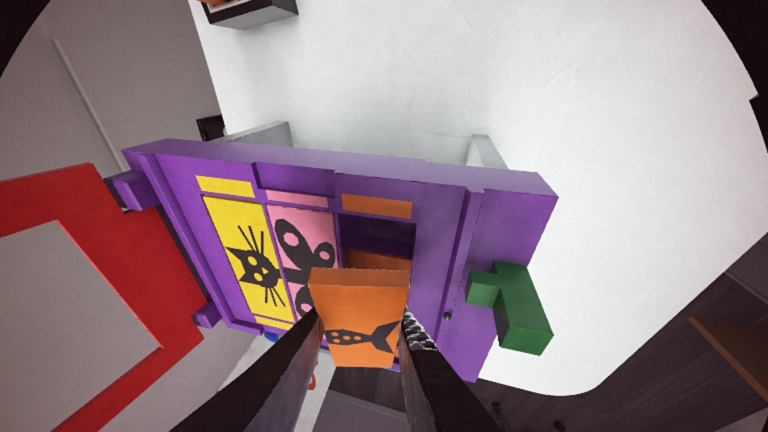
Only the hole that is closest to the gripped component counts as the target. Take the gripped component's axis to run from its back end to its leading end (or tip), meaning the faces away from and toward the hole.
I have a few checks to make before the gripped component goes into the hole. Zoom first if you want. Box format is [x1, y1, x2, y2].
[210, 152, 490, 432]
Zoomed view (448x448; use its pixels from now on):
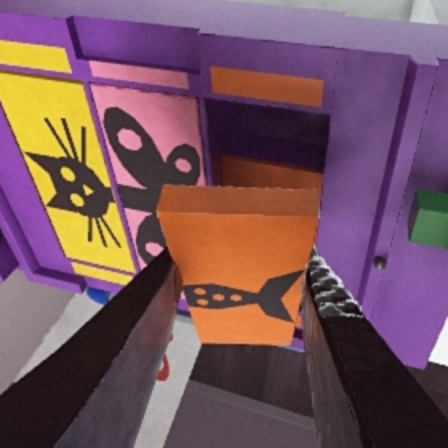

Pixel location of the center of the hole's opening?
[265, 224]

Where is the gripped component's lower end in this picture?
[244, 273]

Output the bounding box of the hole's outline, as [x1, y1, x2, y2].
[203, 97, 331, 315]

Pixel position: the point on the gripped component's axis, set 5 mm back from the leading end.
[243, 290]

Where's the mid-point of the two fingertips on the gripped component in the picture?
[243, 262]

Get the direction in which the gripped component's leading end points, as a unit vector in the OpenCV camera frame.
[0.01, -0.69, 0.73]

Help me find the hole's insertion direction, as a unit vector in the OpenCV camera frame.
[0.22, -0.51, 0.83]

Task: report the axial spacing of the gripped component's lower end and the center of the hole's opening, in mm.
17.1 mm

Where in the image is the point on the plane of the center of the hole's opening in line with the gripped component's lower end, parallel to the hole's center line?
[259, 229]

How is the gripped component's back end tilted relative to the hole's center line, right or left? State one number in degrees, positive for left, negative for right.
-14

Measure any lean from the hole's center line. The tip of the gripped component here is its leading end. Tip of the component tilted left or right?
Left

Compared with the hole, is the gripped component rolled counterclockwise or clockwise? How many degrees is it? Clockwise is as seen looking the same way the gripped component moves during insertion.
clockwise, 3°

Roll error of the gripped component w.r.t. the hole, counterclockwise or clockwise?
clockwise

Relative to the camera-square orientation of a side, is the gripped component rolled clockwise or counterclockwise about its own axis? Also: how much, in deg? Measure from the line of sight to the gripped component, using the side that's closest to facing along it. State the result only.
counterclockwise, 3°

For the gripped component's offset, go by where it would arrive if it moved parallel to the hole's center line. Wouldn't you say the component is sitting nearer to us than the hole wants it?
No

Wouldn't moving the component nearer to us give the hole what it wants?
Yes

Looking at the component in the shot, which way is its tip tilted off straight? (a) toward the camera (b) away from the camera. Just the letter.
a

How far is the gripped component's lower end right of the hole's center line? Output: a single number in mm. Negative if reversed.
-1.3

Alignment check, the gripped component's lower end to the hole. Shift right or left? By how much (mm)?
right, 1.3 mm
